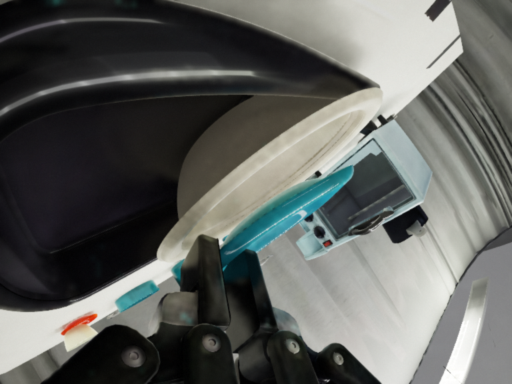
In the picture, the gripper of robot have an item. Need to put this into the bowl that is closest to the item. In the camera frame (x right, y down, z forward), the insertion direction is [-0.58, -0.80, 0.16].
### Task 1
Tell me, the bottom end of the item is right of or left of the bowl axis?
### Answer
Left
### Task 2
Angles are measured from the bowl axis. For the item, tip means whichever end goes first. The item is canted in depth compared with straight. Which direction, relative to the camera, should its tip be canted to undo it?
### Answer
Toward the camera
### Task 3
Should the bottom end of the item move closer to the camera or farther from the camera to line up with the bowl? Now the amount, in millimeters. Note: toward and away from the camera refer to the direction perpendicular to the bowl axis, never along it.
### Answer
Unclear from this view: probably between 2 mm farther and 22 mm farther. A closer look or another angle would help.
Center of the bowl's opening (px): (280, 187)
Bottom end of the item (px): (267, 213)
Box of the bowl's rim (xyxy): [178, 106, 372, 255]
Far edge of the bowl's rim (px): (282, 196)
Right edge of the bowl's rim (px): (366, 122)
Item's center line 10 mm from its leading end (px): (277, 228)
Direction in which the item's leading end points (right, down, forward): [-0.57, -0.78, 0.26]
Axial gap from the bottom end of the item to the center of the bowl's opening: 9 mm
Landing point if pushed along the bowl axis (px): (257, 200)
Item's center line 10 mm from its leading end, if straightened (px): (278, 228)
